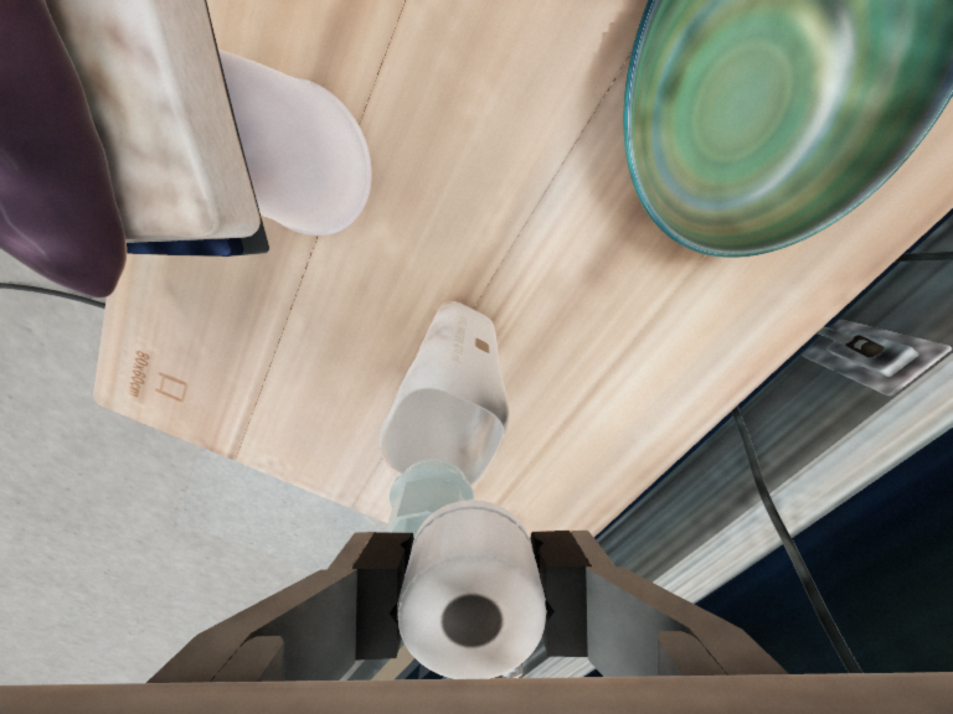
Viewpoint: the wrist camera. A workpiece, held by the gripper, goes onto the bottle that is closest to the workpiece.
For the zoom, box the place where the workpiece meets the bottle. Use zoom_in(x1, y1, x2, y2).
zoom_in(250, 330, 610, 690)
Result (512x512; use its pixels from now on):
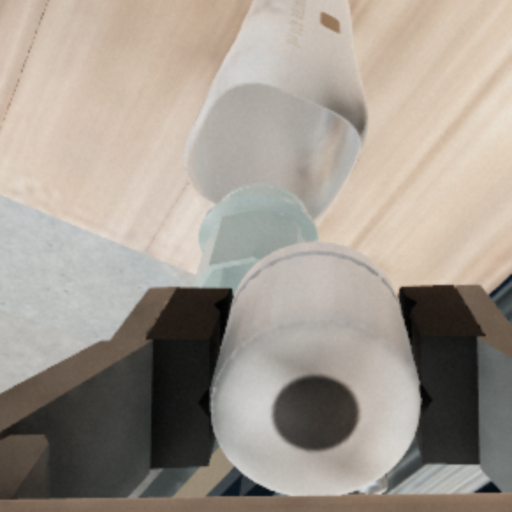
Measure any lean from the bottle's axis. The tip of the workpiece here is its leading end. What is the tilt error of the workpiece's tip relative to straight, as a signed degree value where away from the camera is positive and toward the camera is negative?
+13.8°
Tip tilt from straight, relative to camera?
13.8° away from the camera.
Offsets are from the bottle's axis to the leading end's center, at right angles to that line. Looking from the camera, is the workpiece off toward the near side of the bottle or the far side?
Near side
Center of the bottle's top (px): [249, 299]
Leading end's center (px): [315, 317]
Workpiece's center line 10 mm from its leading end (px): [315, 367]
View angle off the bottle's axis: 54.4 degrees
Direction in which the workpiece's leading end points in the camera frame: [-0.01, -0.15, 0.99]
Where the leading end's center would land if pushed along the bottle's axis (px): [316, 259]
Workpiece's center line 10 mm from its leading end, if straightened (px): [315, 378]
